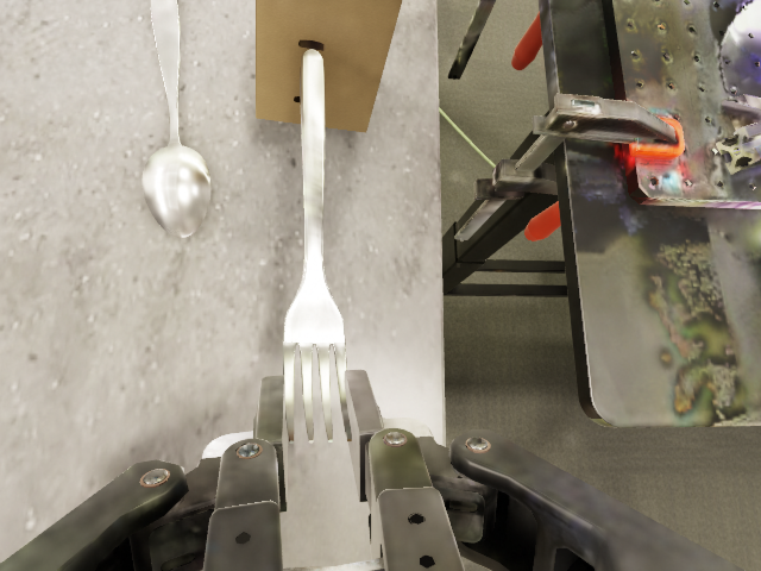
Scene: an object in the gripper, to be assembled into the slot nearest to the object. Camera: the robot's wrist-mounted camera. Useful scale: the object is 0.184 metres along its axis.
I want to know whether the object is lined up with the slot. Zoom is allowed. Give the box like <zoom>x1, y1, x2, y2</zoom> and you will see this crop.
<zoom>260, 0, 380, 120</zoom>
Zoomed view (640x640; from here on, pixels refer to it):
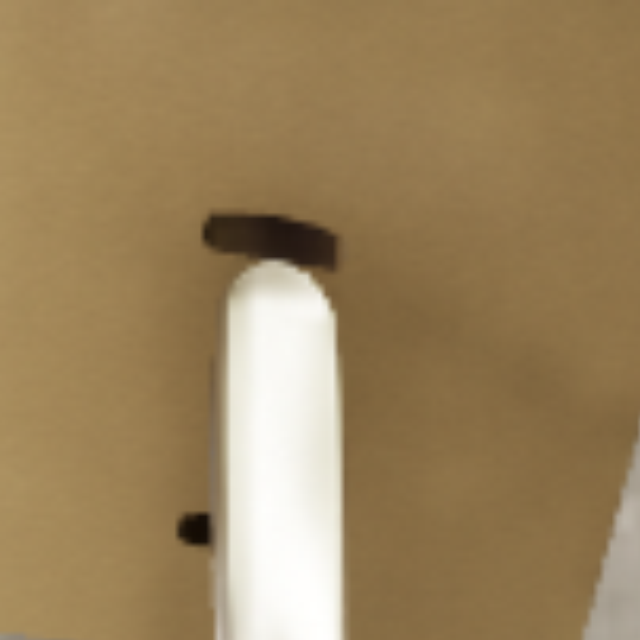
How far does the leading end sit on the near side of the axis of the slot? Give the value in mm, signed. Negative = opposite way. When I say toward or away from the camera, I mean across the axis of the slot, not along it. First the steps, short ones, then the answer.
Leading end at (277, 271), slot at (275, 238)
Gap along the axis ≈ 6.5 mm
Pushed straight in, it lands at (278, 224)
Its miss has a component of 15.0 px to the near side
Scale that way ≈ 9.76 px/mm
Offset = 15.0 / 9.76 = 1.5 mm
=> 1.5
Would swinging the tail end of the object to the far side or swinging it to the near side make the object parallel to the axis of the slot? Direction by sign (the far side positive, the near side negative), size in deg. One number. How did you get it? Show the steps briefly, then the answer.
If it were straight, the object would be seen about 37° from end-on
It's seen about 37° from end-on
Its tail end leans 37 - 37 = 0°
=> 0
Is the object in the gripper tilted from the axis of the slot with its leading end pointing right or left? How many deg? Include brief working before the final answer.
Leading end at (277, 271)
30 mm back along its center line: (279, 506)
If it were straight, that would be at (272, 508)
The difference has a component of 7.7 px right
At about 11.92 px/mm, that's 7.7 / 11.92 = 0.6 mm
Its tail end leans asin(0.6 / 30) = 1° that way, so its leading end points left
=> 1 degree left
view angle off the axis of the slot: 37 degrees
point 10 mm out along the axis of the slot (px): (273, 312)
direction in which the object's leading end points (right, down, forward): [-0.07, -0.89, 0.46]
